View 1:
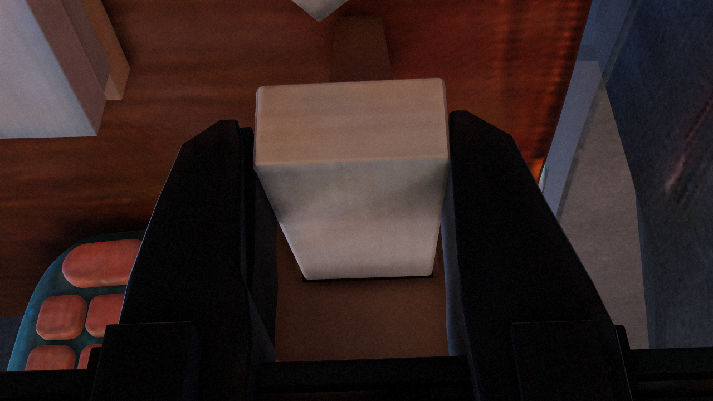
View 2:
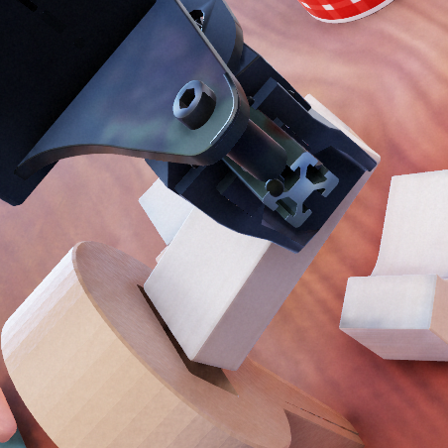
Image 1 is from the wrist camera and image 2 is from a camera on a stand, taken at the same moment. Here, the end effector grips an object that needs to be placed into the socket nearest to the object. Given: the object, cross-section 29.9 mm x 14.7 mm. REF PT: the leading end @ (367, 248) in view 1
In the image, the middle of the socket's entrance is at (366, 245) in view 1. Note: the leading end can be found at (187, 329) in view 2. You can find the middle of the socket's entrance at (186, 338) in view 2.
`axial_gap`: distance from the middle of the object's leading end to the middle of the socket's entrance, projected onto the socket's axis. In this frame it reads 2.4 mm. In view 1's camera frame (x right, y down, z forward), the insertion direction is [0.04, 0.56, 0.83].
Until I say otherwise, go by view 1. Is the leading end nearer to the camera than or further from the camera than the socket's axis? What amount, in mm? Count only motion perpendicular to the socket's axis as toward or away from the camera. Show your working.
View 1: leading end at (367, 248), socket at (366, 245)
View 2: leading end at (187, 329), socket at (186, 338)
Let g be the gap along the axis, d the offset away from view 1's camera, and s the offset to the right in view 1
s ≈ 0.3 mm
In view 1 it looks -0.8 mm out along the axis: 0.5 g + 0.87 d = -0.8
In view 2 it looks 1.8 mm out along the axis: 0.97 g + 0.19 d - 0.18 s = 1.8
Solving: g = 2.4 mm, d = -2.3 mm
So: nearer, 2.3 mm
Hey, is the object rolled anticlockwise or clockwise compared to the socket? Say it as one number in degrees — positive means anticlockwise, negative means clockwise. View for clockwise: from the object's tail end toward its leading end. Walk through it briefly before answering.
Across its leading end, its midline runs from (305, 250) to (430, 246)
Matched to the socket, that would run from (305, 251) to (430, 245)
So it's rolled about 1° clockwise
So: -1
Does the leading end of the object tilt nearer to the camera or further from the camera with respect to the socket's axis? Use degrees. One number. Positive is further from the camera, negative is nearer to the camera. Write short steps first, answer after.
Leading end at (367, 248)
50 mm back along its center line: (354, 153)
If it were straight, that would be at (361, 106)
The difference has a component of 43.0 px nearer to the camera
At about 4.49 px/mm, that's 43.0 / 4.49 = 9.6 mm
Its tail end leans asin(9.6 / 50) = 11° that way, so its leading end points further from the camera
So: 11
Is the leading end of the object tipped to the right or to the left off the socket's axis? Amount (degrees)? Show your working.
Leading end at (367, 248)
50 mm back along its center line: (354, 153)
If it were straight, that would be at (361, 106)
The difference has a component of 8.6 px to the left
At about 5.84 px/mm, that's 8.6 / 5.84 = 1.5 mm
Its tail end leans asin(1.5 / 50) = 2° that way, so its leading end points to the right
So: right, 2°
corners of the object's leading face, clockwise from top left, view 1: (305, 222), (428, 217), (432, 276), (304, 280)
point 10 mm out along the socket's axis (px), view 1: (365, 223)
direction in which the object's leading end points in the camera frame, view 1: [0.06, 0.39, 0.92]
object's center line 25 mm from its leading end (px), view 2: (242, 246)
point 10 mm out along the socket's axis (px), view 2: (213, 309)
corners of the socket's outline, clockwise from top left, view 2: (135, 283), (183, 310), (240, 397), (189, 373)
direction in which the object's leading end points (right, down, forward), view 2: [-0.53, 0.82, 0.20]
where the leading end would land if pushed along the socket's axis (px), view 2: (180, 336)
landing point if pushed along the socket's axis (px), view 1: (367, 253)
